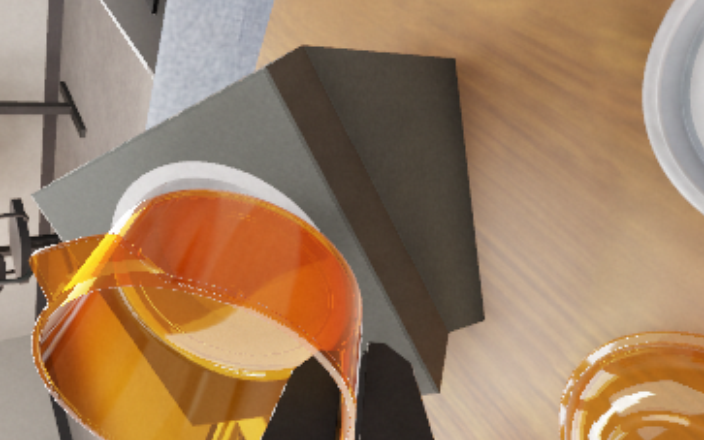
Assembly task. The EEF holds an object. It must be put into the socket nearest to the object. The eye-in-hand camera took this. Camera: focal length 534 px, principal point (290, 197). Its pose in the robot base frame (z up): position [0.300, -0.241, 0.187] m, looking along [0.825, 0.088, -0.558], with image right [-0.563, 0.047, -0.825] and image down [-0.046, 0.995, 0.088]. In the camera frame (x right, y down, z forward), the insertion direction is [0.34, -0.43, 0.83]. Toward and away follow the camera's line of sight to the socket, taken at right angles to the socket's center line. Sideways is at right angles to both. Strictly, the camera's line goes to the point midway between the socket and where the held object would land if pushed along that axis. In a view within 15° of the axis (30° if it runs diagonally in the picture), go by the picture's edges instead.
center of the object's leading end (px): (232, 290)
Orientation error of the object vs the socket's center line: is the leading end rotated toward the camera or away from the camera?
toward
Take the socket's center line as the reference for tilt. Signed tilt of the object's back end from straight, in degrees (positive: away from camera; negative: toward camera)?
+3°
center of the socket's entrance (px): (220, 281)
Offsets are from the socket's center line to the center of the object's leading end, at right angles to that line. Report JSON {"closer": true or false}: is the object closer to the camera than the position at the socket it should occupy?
{"closer": true}
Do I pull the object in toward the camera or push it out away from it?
Push it out away from the camera, 22 mm.
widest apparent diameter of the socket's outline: 228 px
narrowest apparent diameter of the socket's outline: 164 px
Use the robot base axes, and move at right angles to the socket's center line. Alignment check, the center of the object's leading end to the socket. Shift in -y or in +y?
+y
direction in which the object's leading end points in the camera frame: [0.19, -0.58, 0.79]
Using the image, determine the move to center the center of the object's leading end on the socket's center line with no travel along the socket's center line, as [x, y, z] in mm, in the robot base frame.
[17.9, 11.5, 6.7]
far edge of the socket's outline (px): (176, 339)
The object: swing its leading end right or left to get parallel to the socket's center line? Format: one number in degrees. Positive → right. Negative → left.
12
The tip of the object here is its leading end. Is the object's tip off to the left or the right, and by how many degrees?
The left, 12°
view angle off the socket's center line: 45°
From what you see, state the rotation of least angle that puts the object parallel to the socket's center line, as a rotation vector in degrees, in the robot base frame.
[10, 7, 4]
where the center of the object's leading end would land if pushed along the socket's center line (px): (259, 253)
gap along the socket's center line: 22 mm
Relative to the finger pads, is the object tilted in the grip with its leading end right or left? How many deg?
right, 2°
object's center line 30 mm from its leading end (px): (201, 372)
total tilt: 13°
